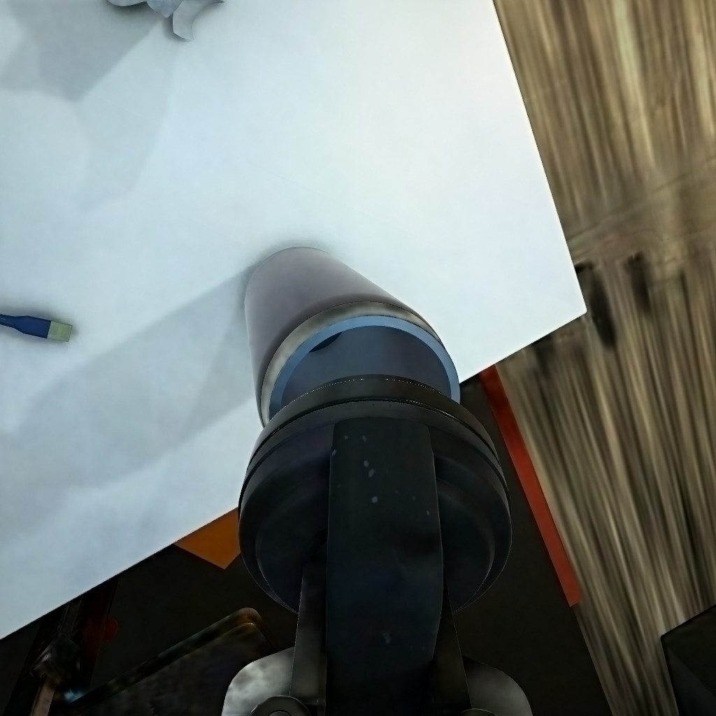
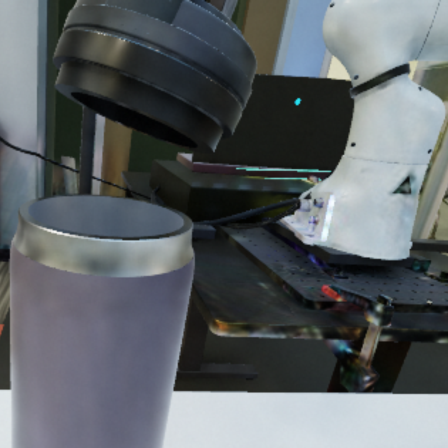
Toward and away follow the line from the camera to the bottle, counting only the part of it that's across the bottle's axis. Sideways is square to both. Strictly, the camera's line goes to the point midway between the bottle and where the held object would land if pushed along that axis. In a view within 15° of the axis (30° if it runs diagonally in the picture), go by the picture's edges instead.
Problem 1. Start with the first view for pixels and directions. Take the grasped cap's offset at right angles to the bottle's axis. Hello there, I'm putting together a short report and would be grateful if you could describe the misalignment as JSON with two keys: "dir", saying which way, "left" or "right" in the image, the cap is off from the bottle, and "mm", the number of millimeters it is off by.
{"dir": "left", "mm": 8.1}

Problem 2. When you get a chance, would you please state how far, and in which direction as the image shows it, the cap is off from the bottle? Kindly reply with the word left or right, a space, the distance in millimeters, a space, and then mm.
left 8.1 mm

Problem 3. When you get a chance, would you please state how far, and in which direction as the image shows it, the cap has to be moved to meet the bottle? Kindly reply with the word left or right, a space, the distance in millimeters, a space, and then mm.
right 8.1 mm

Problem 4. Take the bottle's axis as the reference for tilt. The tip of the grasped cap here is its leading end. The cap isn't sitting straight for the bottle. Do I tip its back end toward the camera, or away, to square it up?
Toward

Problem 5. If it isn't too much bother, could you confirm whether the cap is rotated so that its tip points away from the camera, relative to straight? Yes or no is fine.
No

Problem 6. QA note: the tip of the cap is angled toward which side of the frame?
Right

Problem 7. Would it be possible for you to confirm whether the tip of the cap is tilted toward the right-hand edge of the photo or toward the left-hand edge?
It is tilted toward the right-hand edge.
